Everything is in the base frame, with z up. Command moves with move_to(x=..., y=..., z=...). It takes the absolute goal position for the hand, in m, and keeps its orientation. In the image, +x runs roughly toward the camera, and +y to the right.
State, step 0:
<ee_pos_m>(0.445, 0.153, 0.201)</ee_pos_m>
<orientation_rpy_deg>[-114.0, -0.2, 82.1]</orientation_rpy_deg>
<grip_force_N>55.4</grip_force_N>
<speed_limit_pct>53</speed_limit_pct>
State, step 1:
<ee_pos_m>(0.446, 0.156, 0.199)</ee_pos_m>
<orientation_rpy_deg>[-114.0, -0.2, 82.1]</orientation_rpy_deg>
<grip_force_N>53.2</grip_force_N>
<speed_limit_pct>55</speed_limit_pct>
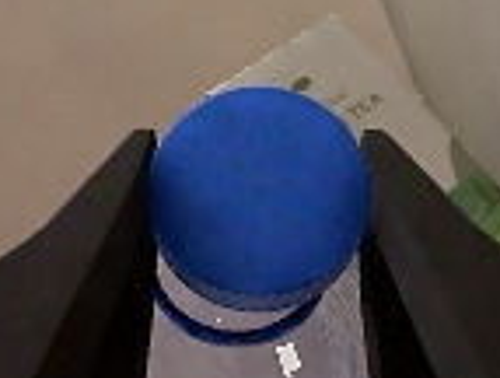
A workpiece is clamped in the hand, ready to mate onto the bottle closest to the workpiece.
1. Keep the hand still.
move_to(x=0.446, y=0.156, z=0.199)
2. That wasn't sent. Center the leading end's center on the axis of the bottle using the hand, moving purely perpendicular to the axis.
move_to(x=0.447, y=0.153, z=0.199)
